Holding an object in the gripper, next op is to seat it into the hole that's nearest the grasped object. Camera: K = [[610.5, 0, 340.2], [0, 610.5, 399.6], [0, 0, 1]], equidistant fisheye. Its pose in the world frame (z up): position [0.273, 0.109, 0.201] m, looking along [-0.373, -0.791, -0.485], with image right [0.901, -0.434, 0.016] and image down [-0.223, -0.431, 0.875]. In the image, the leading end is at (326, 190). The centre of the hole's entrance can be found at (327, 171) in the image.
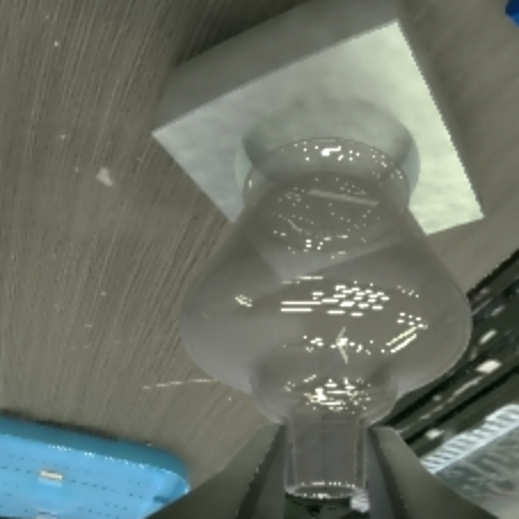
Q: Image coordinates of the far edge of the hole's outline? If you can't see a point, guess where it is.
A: (327, 235)
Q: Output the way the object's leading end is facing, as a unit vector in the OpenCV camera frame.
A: [0.00, -0.95, 0.32]
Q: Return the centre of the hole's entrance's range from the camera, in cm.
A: 20.7 cm
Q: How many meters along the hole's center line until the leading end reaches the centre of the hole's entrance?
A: 0.019 m
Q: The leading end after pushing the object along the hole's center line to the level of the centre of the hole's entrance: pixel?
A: (326, 152)
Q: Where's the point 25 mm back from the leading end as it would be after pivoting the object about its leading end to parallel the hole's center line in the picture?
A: (326, 250)
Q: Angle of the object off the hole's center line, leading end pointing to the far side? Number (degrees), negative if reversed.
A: -10
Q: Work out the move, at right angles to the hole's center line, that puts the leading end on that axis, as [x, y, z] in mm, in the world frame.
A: [-3.4, -7.4, 0.0]
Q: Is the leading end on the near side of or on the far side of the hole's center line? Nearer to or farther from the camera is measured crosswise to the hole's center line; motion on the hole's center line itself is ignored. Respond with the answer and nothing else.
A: Near side
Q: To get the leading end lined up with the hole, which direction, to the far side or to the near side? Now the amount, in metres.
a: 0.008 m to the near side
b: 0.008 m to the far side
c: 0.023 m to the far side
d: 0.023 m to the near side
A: b
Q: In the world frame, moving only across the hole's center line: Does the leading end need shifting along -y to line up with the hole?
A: Yes
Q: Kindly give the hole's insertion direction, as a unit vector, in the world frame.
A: [0.00, 0.00, -1.00]
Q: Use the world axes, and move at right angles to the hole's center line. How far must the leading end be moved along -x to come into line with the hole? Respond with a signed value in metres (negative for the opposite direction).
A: 0.003
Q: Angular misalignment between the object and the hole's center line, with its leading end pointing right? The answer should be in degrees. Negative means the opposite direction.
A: 1
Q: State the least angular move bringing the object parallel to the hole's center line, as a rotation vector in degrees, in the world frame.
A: [-9, 5, 0]
